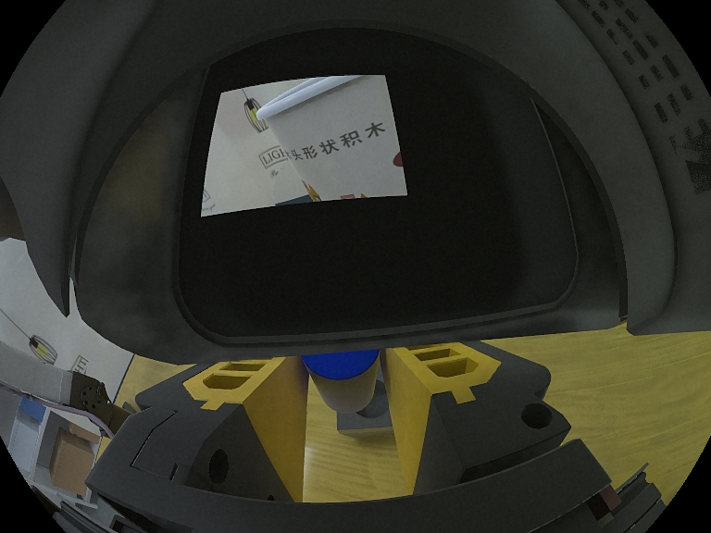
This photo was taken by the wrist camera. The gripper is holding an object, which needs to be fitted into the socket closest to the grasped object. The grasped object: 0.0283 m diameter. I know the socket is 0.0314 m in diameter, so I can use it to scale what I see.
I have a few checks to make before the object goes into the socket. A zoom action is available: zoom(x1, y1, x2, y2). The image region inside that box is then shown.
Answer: zoom(270, 340, 410, 480)
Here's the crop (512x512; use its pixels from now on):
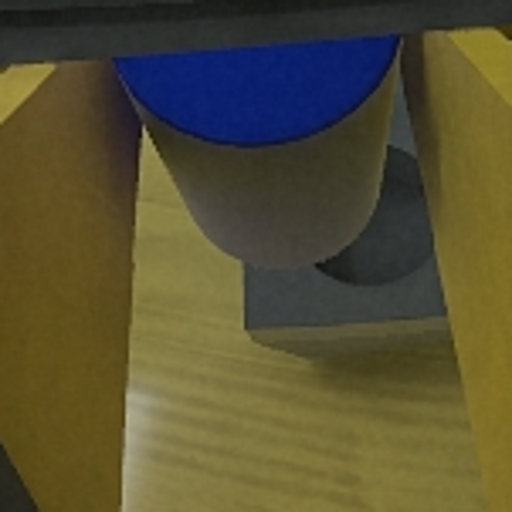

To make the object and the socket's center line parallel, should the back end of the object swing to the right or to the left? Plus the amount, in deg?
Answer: 0°

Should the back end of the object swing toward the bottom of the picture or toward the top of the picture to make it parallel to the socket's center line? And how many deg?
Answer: 0°

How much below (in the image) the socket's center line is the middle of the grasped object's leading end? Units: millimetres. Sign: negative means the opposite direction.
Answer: 10

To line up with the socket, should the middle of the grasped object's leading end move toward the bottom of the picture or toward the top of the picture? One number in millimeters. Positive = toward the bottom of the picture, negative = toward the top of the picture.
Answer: -10

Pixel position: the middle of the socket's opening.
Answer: (367, 212)

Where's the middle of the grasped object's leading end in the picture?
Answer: (281, 177)

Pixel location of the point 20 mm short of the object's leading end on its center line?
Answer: (274, 133)

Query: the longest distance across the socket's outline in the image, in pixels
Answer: 155

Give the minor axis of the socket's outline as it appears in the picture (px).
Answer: 143

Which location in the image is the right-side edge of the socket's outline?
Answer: (445, 210)

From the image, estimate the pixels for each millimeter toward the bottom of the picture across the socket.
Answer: 4.6

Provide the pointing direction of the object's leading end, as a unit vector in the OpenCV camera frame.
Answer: [0.02, 0.67, 0.74]

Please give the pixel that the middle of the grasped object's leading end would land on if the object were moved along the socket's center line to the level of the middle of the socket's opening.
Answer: (297, 258)

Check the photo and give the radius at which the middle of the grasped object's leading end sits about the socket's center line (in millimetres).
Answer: 17
